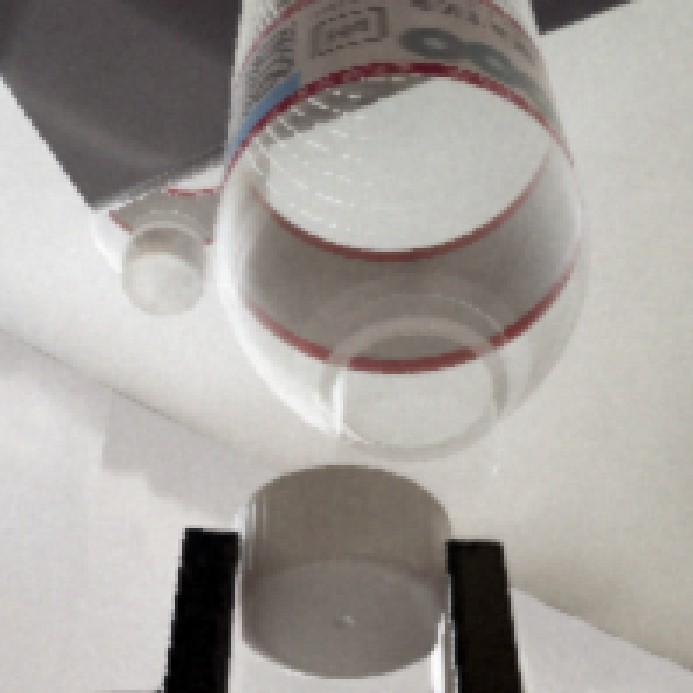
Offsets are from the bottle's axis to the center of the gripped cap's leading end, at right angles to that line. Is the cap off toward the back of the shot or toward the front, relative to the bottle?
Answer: Toward the front
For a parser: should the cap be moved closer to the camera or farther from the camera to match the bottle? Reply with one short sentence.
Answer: It should be moved farther from the camera.
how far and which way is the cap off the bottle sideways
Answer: 10.7 mm left
